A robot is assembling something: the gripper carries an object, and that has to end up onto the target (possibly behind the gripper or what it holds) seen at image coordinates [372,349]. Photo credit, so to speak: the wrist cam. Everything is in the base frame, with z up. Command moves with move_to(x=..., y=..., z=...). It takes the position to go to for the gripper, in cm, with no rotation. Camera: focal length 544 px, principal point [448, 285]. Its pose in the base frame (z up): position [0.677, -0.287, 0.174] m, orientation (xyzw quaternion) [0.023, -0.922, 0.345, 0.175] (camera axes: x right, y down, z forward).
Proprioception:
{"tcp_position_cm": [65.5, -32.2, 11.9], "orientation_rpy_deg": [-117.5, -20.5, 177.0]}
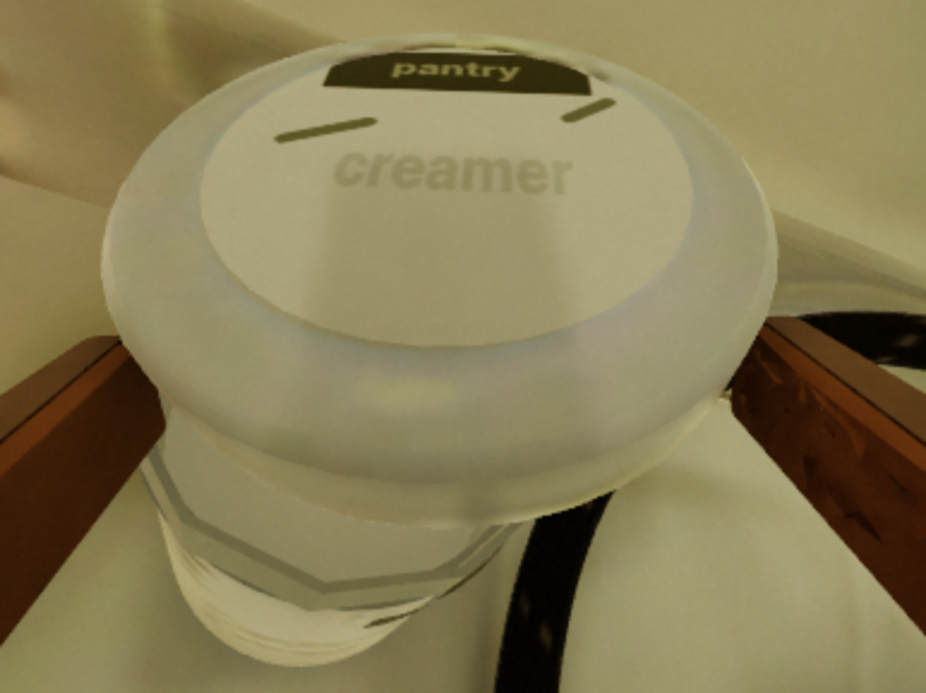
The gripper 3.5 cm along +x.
move_to(x=69.0, y=-32.2, z=11.9)
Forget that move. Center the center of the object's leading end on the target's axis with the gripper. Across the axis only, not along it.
move_to(x=66.1, y=-31.8, z=11.9)
